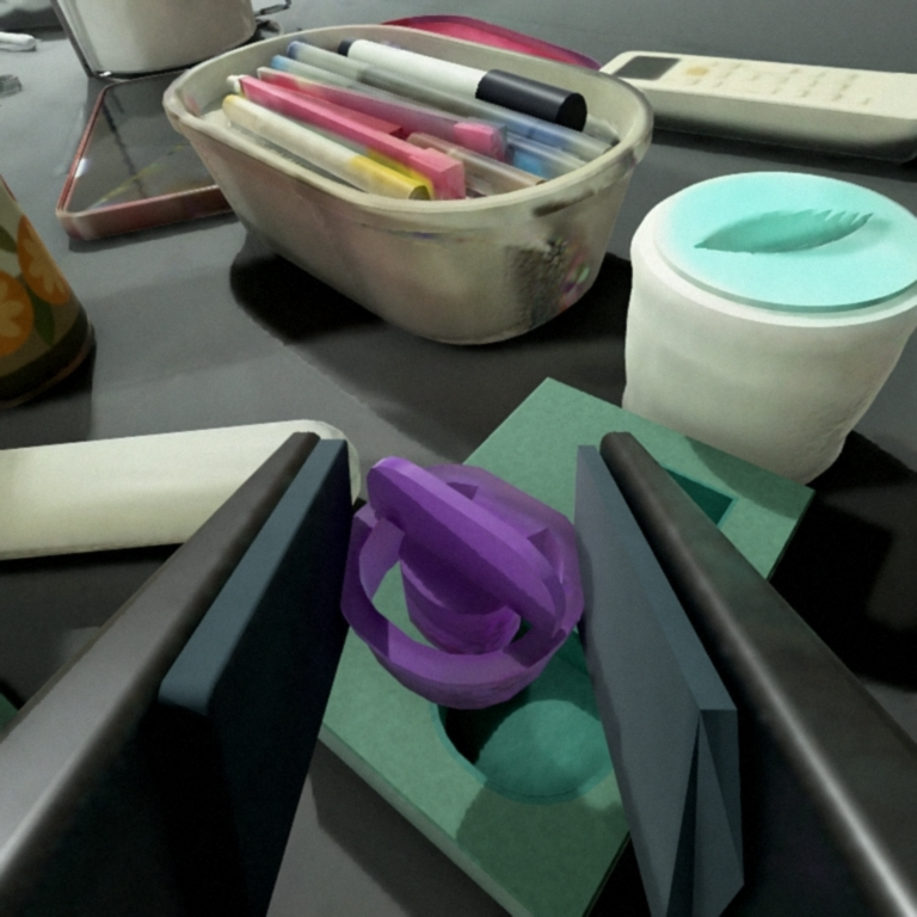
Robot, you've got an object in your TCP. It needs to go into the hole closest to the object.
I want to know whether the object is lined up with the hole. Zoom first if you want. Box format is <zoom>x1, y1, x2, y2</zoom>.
<zoom>340, 400, 820, 880</zoom>
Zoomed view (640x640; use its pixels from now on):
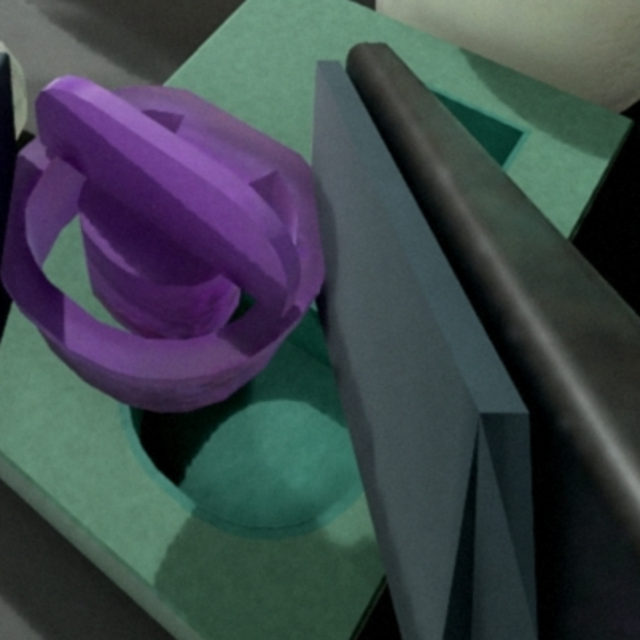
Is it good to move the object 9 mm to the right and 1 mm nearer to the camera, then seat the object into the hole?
Not yet. Swing the object's back end 4° to the left, pivoting on its bottom. Then make that move, and slide it straight in.
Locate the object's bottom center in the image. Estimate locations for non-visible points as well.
x=162, y=278
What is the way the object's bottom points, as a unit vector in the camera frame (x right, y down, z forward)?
[0.01, 0.66, 0.75]
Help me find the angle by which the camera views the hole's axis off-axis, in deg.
22
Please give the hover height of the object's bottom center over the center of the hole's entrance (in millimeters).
28
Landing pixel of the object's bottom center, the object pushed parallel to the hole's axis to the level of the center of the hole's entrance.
x=181, y=390
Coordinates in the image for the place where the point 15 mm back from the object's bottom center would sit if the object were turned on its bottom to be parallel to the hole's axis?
x=146, y=190
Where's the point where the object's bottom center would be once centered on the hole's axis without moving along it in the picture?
x=252, y=277
